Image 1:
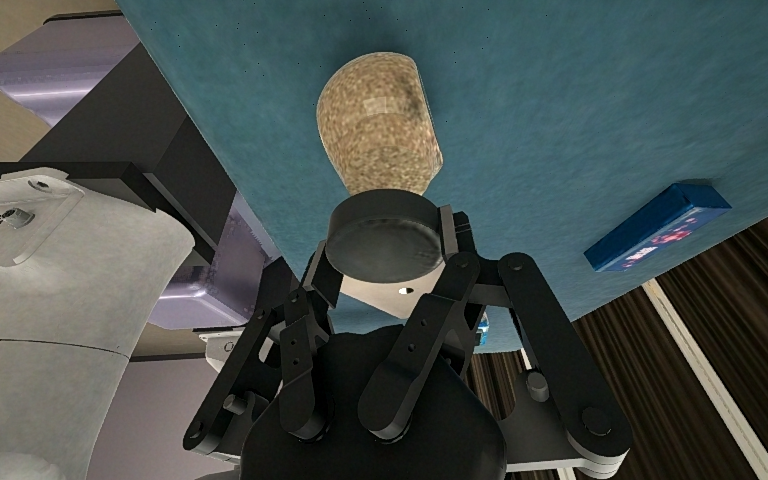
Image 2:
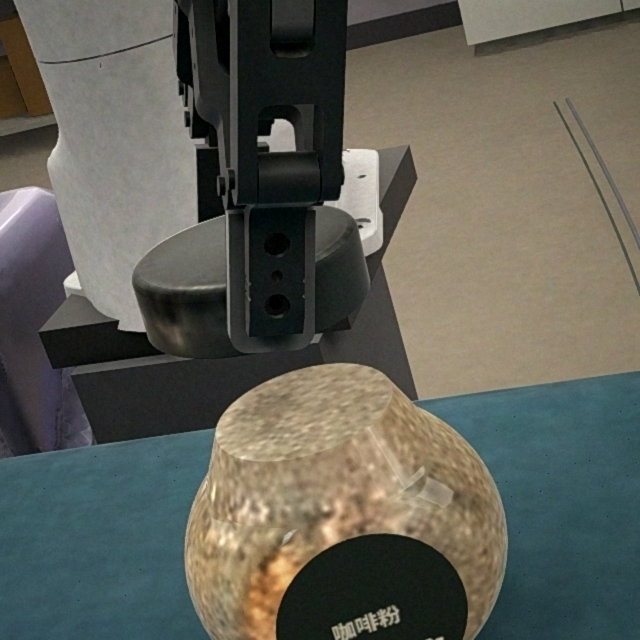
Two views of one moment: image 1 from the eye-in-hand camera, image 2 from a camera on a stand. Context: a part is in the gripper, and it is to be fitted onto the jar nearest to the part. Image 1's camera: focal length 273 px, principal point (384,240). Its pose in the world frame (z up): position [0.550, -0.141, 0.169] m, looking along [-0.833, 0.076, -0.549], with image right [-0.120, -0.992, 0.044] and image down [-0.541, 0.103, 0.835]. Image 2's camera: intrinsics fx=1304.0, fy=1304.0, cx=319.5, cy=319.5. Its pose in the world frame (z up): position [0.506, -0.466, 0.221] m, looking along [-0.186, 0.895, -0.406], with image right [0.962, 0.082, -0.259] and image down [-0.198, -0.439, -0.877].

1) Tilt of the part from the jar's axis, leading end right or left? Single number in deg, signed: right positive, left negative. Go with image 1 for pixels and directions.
+1.8
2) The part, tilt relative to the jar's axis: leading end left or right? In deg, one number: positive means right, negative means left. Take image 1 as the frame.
+1.8
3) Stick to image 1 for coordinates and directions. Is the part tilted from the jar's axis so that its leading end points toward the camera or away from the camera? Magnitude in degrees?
Away, 2.4°
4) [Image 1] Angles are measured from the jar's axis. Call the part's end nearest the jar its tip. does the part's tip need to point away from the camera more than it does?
no
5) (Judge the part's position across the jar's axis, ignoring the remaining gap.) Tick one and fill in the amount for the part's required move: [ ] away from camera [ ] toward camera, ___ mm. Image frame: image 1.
Toward camera, 4.5 mm
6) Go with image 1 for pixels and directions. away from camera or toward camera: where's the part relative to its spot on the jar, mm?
away from camera, 4.5 mm
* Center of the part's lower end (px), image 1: (386,229)
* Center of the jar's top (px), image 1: (387,181)
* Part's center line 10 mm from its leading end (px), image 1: (386,243)
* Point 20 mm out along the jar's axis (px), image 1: (389,205)
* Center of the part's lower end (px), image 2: (258,306)
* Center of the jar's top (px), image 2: (303,409)
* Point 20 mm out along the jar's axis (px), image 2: (285,350)
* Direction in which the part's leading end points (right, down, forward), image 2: [0.21, 0.90, 0.39]
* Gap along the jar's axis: 34.0 mm
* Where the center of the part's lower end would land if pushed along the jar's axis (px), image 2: (290,407)
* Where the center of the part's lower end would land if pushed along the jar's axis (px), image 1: (383,186)
